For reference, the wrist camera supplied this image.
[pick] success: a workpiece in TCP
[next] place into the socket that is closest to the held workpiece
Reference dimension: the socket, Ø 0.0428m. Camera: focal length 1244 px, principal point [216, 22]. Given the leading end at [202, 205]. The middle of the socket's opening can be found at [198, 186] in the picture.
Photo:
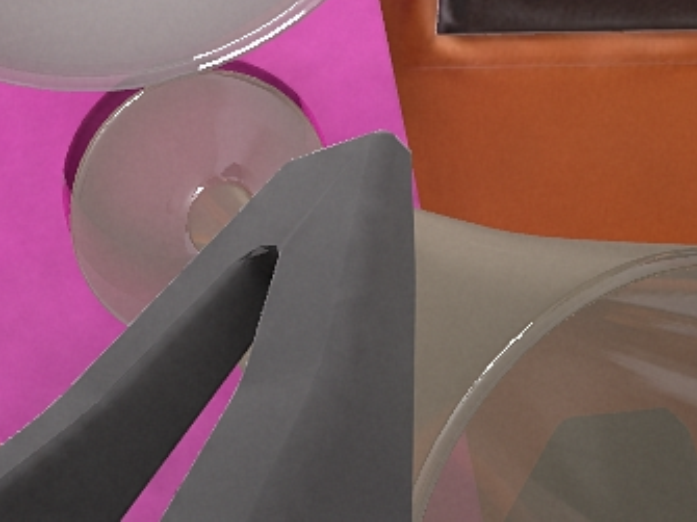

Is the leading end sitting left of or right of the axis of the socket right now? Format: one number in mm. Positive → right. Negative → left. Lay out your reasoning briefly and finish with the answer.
Leading end at [202, 205], socket at [198, 186]
Gap along the axis ≈ 8.1 mm
Pushed straight in, it lands at [195, 185]
Its miss has a component of 2.0 px left
Scale that way ≈ 6.34 px/mm
Offset = 2.0 / 6.34 = 0.3 mm
So: -0.3

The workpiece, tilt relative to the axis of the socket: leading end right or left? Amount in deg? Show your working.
Leading end at [202, 205]
50 mm back along its center line: [353, 305]
If it were straight, that would be at [257, 376]
The difference has a component of 113.8 px right
At about 8.79 px/mm, that's 113.8 / 8.79 = 12.9 mm
Its tail end leans asin(12.9 / 50) = 15° that way, so its leading end points left
So: 15° left

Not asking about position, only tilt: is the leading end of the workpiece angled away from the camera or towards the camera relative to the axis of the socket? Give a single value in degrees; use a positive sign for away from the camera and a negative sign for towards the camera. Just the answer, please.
4

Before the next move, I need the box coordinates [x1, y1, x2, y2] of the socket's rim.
[61, 55, 331, 309]

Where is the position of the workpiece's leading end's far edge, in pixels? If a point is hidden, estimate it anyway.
[244, 326]

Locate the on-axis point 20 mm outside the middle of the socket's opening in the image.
[215, 238]

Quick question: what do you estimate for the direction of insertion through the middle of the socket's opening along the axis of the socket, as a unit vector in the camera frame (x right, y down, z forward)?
[-0.13, -0.25, 0.96]

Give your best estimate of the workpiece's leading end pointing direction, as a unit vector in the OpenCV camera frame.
[-0.36, -0.09, 0.93]

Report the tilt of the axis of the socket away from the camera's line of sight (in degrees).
23

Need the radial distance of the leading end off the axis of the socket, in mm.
0.4
